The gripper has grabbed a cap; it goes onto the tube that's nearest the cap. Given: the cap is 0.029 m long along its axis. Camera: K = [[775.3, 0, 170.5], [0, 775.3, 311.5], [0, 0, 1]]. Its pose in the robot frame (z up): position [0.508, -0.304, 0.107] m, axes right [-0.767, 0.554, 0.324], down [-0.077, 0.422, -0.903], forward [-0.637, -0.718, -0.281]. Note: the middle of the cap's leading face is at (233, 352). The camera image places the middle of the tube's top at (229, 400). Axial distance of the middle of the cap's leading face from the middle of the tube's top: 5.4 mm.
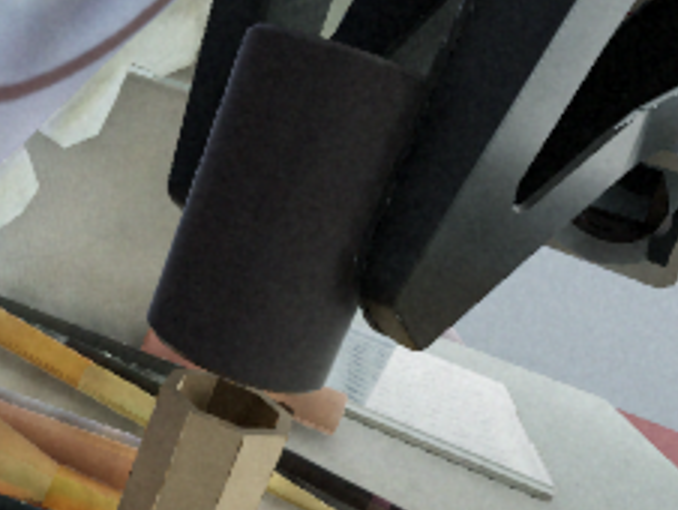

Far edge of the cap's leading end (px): (243, 329)
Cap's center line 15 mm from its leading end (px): (290, 207)
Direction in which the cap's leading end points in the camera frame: [-0.33, 0.91, 0.27]
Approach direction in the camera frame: [-0.32, 0.90, 0.28]
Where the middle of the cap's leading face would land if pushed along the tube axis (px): (215, 399)
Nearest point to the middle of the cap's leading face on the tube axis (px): (248, 353)
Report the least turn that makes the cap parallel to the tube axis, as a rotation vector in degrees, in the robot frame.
[-1, 0, 0]
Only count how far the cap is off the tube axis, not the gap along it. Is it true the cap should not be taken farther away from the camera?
No
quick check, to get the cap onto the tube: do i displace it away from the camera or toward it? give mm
away from the camera, 1 mm
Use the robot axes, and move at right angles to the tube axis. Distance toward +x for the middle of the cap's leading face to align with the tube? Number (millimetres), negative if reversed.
-2
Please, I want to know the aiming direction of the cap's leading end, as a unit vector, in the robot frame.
[0.01, 0.01, -1.00]
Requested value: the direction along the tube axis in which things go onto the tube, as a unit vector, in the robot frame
[0.00, 0.00, -1.00]
